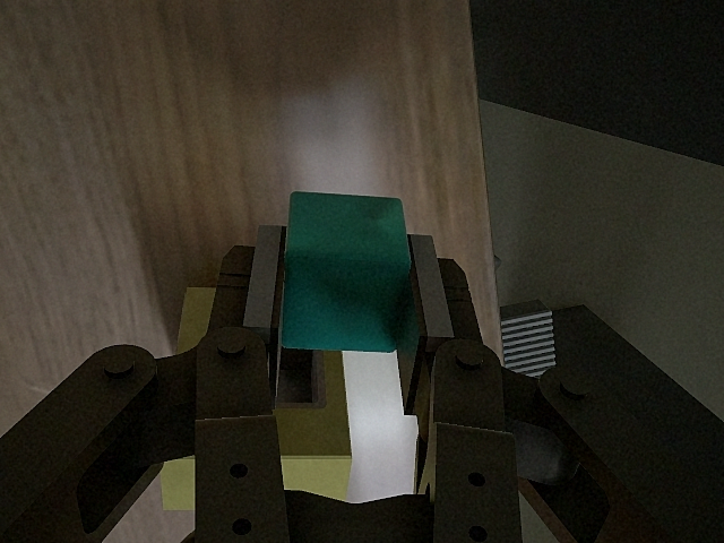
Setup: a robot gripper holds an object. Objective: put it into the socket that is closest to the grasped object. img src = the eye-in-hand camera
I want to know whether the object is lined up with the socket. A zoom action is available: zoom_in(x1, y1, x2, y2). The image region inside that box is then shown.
zoom_in(140, 130, 520, 510)
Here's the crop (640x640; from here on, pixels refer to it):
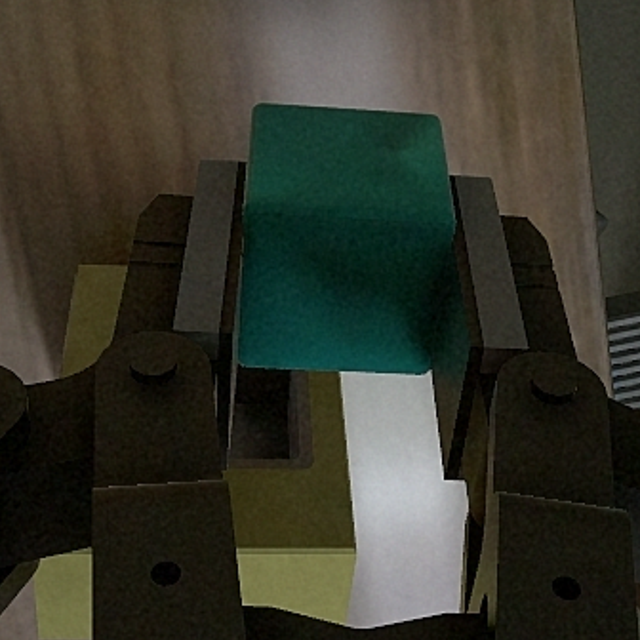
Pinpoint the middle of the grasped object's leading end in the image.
(333, 313)
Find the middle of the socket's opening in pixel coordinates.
(209, 393)
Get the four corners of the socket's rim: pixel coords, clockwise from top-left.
(126, 333), (293, 337), (300, 459), (113, 457)
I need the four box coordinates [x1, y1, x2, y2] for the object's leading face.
[235, 252, 431, 380]
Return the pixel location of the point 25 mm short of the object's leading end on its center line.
(348, 167)
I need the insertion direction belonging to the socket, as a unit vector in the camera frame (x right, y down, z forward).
[-0.11, 0.78, 0.61]
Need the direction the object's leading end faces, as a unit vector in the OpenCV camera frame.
[-0.10, 0.79, 0.60]
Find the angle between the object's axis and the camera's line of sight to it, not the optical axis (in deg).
49.6°
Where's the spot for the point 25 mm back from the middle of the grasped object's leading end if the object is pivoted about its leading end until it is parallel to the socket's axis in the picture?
(350, 169)
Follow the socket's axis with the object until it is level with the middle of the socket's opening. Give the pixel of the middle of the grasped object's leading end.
(317, 441)
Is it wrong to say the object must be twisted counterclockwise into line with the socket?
No
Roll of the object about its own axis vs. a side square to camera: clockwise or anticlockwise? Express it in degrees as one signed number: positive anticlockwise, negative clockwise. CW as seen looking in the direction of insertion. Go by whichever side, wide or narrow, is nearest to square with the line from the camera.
+4.4
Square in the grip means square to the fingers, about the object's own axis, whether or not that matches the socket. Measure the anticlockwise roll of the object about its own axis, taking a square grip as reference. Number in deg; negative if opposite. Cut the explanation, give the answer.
+0.1
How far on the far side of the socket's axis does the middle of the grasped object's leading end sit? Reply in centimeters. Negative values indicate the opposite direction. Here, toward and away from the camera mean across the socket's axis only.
-0.85
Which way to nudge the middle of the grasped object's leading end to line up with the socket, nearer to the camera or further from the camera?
Further
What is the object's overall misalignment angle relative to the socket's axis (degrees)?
1.2°
